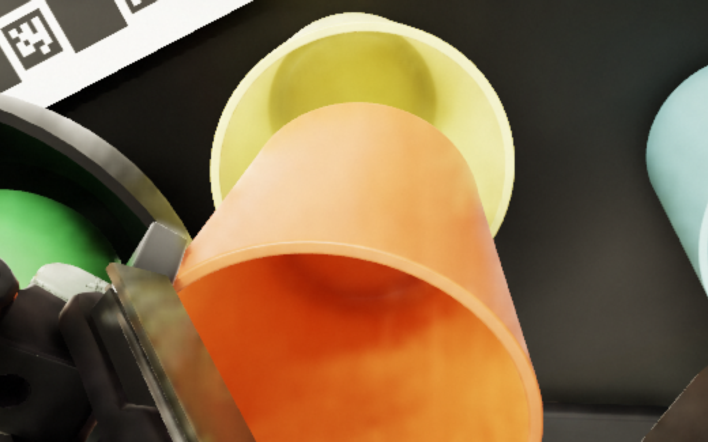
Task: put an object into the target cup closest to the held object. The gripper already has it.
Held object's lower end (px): (361, 209)
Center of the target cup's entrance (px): (361, 178)
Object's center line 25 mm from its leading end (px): (351, 262)
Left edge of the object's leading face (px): (249, 217)
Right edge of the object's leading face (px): (478, 201)
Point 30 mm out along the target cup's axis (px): (367, 219)
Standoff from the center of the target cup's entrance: 10.8 mm
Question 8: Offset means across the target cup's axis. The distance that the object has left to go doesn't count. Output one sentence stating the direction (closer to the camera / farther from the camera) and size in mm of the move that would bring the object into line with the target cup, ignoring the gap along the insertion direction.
Move it 4.4 mm closer to the camera.
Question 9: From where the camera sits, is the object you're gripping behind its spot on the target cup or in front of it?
Behind
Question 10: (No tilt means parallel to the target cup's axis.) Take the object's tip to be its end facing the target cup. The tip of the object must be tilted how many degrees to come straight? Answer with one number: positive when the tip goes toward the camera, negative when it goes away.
-8.4°
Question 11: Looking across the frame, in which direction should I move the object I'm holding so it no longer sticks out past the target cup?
To the right.
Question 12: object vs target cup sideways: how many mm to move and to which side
1.2 mm, right
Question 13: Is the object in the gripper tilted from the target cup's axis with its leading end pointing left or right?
Right
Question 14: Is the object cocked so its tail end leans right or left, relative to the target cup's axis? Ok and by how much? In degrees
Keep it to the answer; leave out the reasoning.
Left, 8.5 deg
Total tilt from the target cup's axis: 11.9 deg
